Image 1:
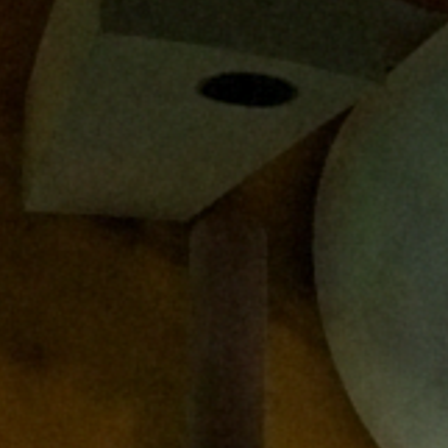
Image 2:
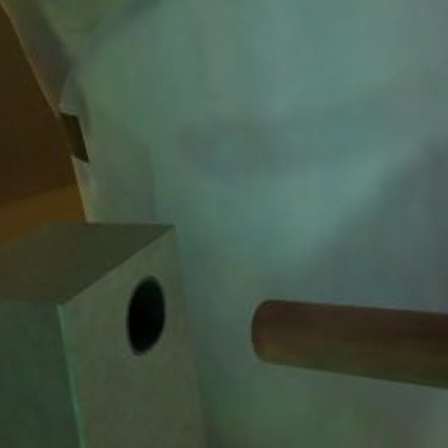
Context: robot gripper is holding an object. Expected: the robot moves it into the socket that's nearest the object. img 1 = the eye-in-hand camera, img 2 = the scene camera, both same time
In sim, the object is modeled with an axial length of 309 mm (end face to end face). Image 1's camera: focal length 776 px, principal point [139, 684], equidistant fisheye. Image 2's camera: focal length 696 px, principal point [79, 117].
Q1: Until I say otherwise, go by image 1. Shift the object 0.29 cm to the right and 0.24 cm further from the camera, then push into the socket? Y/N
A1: Yes. It's already straight, so go ahead.
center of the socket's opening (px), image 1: [247, 91]
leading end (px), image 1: [228, 218]
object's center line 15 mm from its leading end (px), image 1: [229, 309]
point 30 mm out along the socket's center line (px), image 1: [247, 259]
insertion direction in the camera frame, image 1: [0.01, -0.95, -0.33]
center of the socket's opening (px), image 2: [146, 316]
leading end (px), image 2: [256, 331]
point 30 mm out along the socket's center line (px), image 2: [298, 332]
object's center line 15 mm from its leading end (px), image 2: [345, 339]
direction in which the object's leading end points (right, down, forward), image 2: [-0.83, 0.08, 0.55]
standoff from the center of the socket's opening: 2.38 cm
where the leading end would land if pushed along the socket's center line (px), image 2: [137, 318]
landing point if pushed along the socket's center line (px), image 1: [228, 84]
